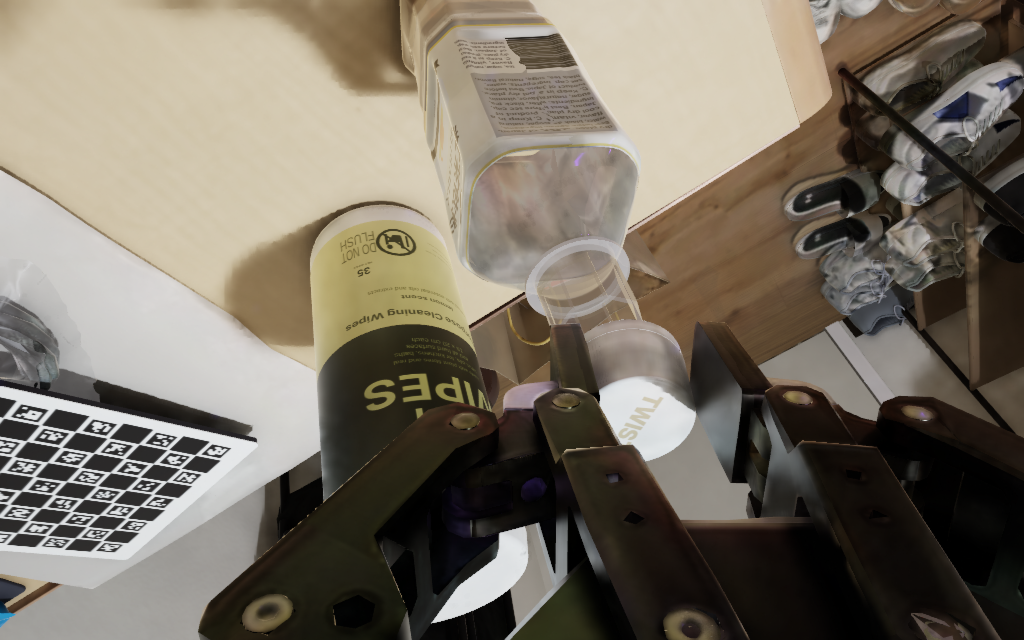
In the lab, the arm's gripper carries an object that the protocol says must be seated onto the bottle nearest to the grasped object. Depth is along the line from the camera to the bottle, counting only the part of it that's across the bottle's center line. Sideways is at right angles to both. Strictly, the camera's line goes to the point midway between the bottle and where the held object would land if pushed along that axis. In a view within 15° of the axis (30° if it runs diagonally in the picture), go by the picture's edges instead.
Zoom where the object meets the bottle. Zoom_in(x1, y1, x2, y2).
zoom_in(510, 270, 710, 470)
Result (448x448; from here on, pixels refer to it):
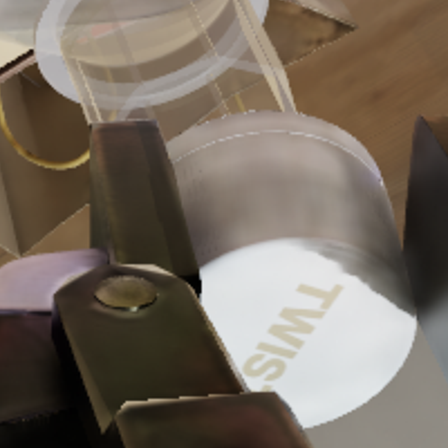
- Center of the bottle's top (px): (199, 132)
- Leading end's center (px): (250, 217)
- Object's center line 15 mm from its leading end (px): (272, 301)
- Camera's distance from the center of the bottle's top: 19.6 cm
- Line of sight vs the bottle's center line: 51°

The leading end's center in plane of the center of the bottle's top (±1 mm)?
No
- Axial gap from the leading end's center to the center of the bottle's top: 14 mm
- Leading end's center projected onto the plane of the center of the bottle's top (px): (212, 132)
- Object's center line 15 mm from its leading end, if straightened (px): (294, 316)

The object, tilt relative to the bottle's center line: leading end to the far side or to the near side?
Far side

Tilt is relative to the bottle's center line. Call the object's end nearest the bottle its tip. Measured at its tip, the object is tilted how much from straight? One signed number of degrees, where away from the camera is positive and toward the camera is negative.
+15°

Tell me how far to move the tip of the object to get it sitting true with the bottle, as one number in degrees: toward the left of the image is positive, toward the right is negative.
6°

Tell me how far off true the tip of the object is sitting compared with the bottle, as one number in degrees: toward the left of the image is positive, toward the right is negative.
-6°
